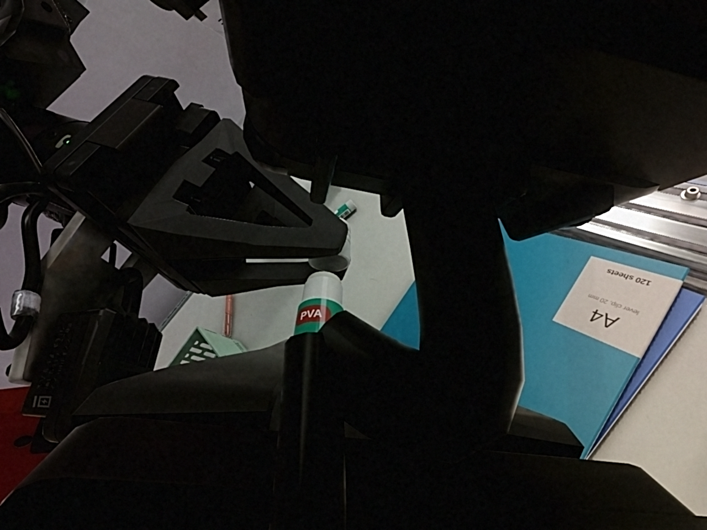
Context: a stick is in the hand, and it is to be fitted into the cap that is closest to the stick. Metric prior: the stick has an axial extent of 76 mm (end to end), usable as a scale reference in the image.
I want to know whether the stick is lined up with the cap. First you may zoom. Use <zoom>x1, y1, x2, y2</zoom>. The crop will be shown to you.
<zoom>270, 240, 380, 350</zoom>
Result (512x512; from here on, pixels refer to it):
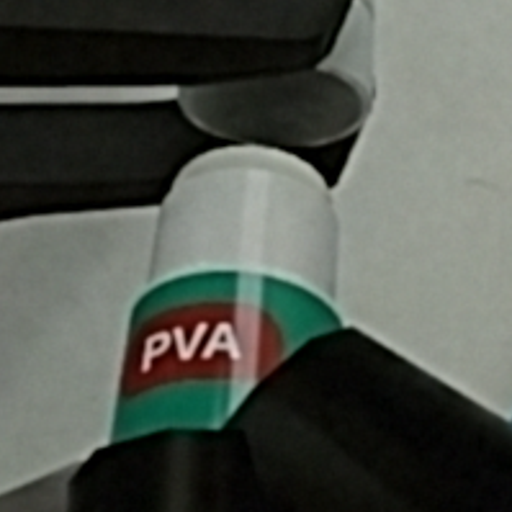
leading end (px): (252, 194)
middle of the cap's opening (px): (275, 104)
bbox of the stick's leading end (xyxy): [171, 141, 333, 243]
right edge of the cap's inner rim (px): (363, 110)
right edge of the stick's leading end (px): (333, 201)
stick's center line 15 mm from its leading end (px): (238, 323)
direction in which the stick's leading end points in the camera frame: [0.02, -0.74, 0.68]
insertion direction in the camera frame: [0.01, -0.88, 0.47]
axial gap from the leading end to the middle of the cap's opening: 9.9 mm
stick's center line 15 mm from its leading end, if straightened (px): (243, 341)
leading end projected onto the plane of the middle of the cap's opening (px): (258, 105)
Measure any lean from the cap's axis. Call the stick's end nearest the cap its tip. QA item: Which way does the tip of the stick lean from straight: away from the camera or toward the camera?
The tip leans 14° away from the camera.
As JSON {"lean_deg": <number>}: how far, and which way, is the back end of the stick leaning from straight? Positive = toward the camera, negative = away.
{"lean_deg": 14}
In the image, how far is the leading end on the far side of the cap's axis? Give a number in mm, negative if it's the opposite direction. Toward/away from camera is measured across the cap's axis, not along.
0.4
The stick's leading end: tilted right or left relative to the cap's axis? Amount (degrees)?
2 degrees right
